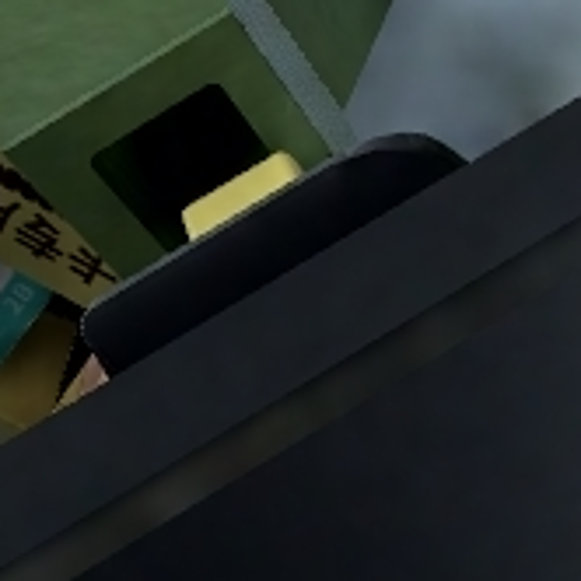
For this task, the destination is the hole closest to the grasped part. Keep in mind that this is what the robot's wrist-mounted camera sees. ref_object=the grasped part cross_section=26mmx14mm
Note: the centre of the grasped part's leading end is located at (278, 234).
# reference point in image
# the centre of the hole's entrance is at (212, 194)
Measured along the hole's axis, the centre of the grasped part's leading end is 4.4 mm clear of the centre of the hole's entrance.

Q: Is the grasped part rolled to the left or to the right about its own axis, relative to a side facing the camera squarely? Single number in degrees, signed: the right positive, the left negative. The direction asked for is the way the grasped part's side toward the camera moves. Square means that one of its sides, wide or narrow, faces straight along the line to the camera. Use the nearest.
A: -11
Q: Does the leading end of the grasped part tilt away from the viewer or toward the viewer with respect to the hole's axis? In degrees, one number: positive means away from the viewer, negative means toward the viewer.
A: -5
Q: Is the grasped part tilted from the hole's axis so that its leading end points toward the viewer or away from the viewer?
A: toward
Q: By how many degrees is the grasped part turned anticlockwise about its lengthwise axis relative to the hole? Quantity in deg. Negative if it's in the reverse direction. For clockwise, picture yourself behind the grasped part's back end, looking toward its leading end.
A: 0
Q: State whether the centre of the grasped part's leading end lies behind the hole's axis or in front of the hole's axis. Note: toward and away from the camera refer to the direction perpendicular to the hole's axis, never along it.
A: behind
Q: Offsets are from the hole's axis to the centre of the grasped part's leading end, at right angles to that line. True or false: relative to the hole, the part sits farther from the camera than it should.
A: True
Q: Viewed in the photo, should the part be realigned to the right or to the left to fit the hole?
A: Left
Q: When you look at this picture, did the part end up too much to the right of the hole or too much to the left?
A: right
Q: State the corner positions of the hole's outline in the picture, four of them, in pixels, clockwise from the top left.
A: (84, 160), (215, 79), (326, 226), (208, 299)
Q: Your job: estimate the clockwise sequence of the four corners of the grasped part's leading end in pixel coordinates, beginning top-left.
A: (176, 207), (283, 143), (371, 259), (274, 317)
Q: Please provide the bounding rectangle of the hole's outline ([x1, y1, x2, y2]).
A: [84, 79, 326, 299]
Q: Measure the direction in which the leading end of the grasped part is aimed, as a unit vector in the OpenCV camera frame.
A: [-0.37, -0.58, 0.73]
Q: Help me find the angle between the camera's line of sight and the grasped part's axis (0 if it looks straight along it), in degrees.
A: 50°
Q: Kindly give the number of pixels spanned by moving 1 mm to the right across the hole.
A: 8.7
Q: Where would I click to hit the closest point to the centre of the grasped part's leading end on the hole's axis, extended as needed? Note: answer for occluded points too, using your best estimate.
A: (221, 219)
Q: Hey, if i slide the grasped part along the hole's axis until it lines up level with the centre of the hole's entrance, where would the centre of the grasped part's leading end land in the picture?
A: (268, 210)
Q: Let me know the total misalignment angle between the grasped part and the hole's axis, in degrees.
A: 5°
